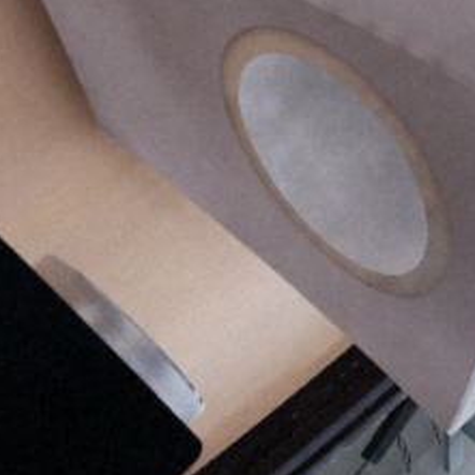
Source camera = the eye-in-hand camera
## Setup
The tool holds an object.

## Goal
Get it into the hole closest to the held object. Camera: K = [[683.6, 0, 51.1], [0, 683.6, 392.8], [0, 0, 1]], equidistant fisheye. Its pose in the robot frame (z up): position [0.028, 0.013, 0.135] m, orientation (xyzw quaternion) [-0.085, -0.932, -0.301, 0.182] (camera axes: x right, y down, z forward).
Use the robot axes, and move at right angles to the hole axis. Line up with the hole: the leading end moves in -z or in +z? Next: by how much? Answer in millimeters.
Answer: 12 mm +z
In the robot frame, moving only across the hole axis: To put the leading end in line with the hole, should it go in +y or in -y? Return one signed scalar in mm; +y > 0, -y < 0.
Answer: -9
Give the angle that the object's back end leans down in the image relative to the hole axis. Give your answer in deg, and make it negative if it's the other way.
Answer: +8
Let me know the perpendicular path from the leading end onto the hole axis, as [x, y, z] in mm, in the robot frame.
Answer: [5.0, -9.4, 11.6]
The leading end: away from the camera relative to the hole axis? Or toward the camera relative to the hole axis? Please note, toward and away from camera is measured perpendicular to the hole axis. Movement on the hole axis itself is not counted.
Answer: Away
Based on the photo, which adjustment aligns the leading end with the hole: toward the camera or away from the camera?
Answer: Toward
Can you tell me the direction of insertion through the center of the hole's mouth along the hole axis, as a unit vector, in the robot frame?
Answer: [-0.88, -0.47, 0.00]
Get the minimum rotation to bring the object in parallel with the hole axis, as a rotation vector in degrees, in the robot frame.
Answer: [-2, 4, -6]
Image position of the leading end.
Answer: (125, 331)
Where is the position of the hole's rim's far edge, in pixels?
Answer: (286, 200)
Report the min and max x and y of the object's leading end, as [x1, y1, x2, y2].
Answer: [45, 251, 205, 409]
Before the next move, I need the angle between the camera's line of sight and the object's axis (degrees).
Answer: 84
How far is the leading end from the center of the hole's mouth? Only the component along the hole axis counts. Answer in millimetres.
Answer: 30 mm
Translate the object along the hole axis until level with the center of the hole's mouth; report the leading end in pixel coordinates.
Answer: (289, 202)
